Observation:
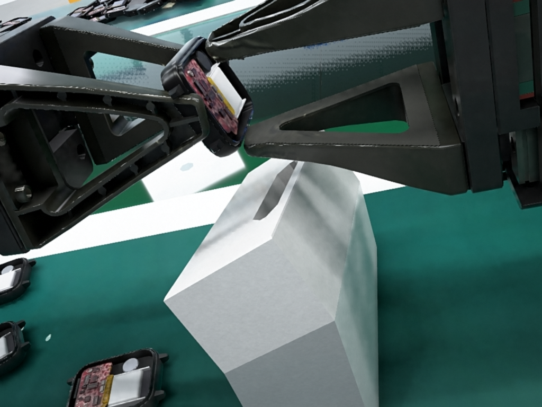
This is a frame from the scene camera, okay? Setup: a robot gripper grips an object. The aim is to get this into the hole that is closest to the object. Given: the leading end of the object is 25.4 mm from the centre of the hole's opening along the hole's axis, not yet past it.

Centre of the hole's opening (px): (277, 188)
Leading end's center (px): (240, 135)
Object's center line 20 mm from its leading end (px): (208, 92)
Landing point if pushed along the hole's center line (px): (279, 188)
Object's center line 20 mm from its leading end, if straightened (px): (208, 91)
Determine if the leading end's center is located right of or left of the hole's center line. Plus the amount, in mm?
0.7 mm right
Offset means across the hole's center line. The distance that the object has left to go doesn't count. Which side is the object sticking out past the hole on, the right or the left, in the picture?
right
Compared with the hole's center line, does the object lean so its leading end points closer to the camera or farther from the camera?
Farther
